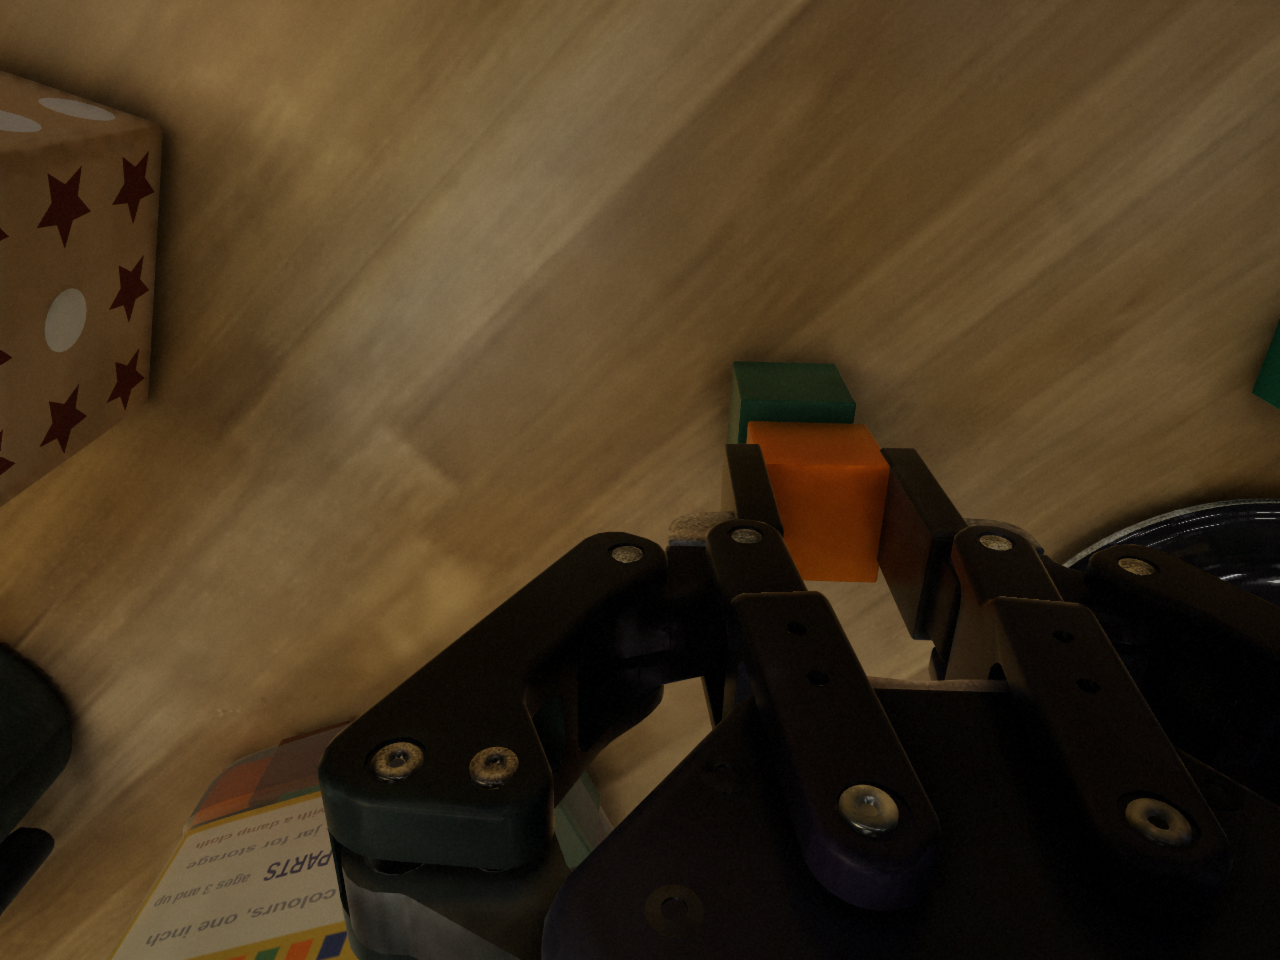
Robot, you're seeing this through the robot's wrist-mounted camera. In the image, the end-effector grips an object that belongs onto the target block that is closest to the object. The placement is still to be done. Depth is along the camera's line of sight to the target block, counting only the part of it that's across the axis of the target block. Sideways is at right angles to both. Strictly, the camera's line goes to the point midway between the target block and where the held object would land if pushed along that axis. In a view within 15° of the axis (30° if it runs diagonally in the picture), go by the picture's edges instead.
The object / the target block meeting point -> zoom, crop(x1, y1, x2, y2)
crop(680, 330, 900, 550)
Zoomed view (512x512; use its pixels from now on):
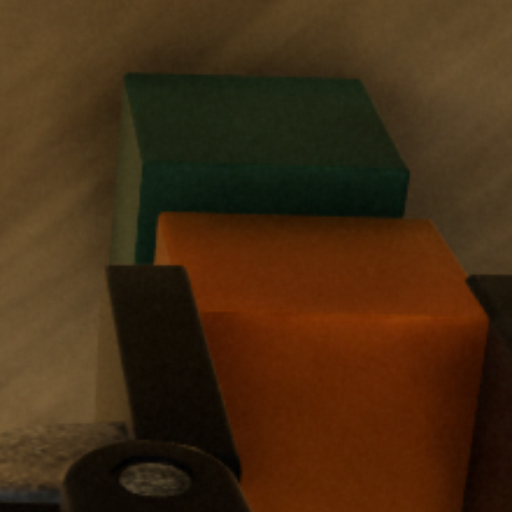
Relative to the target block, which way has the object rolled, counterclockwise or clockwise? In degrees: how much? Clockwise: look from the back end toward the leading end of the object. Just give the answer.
0°
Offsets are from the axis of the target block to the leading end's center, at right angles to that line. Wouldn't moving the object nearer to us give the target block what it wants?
Yes
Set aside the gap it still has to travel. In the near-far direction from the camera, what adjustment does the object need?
Move it nearer the camera.
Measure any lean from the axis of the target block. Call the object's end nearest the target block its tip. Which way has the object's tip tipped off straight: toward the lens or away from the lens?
Away from the lens, by 5°.
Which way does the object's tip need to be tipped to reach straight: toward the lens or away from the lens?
Toward the lens, by 5°.
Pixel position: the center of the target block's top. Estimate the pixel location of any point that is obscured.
(263, 287)
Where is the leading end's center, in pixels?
(282, 339)
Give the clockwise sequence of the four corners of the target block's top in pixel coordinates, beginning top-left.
(142, 162), (413, 169), (377, 404), (122, 397)
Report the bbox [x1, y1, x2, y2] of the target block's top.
[122, 162, 413, 404]
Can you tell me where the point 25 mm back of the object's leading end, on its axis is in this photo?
(325, 452)
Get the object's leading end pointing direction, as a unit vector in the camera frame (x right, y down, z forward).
[0.03, -0.40, 0.92]
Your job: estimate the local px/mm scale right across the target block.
10.4
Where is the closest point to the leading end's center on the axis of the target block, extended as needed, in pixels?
(265, 293)
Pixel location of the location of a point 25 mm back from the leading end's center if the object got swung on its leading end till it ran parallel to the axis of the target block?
(324, 473)
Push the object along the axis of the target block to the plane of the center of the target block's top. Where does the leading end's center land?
(279, 332)
